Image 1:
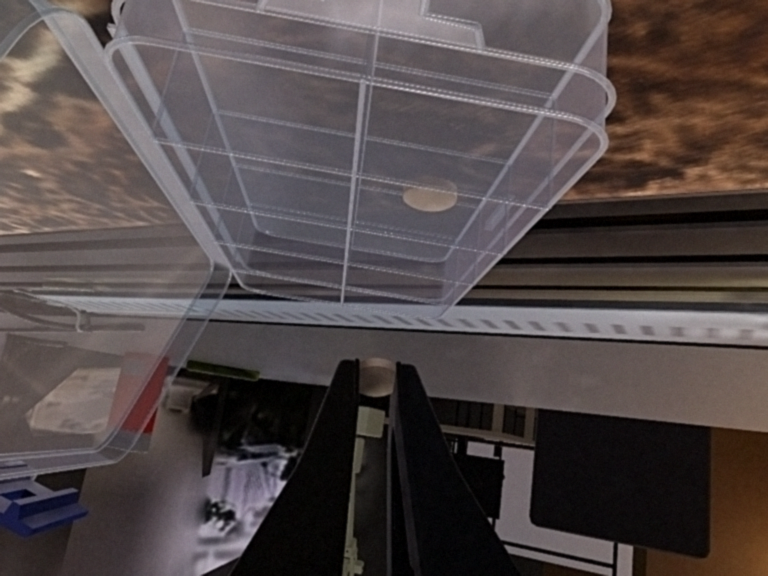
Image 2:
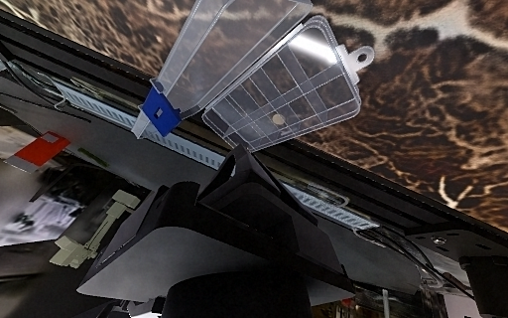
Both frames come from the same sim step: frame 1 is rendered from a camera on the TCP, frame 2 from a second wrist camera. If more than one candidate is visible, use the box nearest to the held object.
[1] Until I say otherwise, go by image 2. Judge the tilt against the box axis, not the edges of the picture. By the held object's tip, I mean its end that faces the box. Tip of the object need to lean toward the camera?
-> Yes
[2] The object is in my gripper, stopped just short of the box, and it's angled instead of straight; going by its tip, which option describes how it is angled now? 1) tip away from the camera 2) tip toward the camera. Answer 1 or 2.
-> 1
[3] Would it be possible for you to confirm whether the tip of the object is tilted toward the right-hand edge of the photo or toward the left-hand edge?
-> It is tilted toward the left-hand edge.
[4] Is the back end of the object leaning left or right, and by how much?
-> Right, 19°
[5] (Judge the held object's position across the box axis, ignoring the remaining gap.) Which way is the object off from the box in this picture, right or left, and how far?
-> Left, 3.7 mm
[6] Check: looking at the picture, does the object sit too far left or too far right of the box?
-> Too far left
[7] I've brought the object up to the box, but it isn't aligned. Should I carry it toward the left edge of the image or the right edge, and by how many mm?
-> The right edge, 3.7 mm
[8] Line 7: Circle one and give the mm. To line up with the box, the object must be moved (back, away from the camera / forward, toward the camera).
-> Back, away from the camera, 1.5 mm
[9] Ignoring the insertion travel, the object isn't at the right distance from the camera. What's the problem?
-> It's too close to the camera.
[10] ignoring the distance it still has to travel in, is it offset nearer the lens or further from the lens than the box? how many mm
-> nearer the lens, 1.5 mm
